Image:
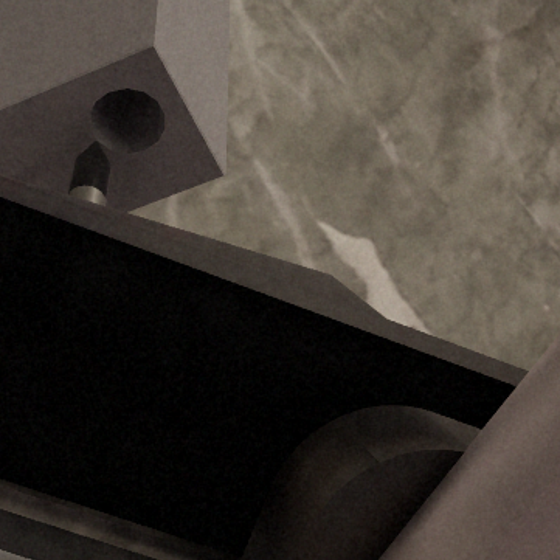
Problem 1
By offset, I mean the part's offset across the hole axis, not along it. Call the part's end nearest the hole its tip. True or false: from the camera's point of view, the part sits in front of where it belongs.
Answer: False

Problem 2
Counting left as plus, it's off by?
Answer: 4 mm

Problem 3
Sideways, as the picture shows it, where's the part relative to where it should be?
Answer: Too far left

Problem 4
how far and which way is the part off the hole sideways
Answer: 4 mm left

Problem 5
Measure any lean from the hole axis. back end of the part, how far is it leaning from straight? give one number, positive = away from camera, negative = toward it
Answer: +4°

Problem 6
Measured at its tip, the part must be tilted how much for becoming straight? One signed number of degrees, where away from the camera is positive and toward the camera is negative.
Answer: +4°
